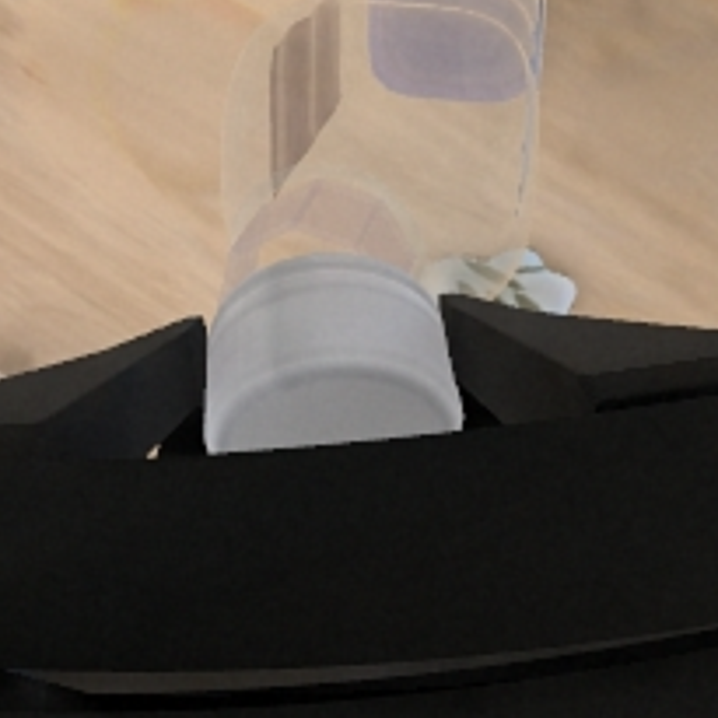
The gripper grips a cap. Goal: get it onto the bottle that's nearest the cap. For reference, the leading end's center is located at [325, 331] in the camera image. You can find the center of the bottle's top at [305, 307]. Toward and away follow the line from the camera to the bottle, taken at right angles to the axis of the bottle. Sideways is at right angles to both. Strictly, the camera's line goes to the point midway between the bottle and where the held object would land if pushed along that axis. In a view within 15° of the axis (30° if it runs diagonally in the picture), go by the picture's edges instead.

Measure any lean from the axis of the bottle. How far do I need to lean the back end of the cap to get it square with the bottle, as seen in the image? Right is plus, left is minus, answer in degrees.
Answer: -21°
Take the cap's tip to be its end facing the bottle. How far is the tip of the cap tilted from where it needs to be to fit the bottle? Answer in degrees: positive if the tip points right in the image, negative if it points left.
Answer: -21°
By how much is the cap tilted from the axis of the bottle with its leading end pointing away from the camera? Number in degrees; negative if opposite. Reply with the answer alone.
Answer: -8
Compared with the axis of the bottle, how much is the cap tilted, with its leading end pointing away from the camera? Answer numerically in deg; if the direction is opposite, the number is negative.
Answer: -8
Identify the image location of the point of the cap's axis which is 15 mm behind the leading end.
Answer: [332, 412]
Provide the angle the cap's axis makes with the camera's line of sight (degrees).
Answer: 44 degrees
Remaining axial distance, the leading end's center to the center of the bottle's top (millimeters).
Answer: 6 mm
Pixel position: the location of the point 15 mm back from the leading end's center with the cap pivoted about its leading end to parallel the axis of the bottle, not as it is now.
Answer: [299, 387]
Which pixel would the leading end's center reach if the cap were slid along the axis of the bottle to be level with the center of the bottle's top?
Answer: [334, 311]
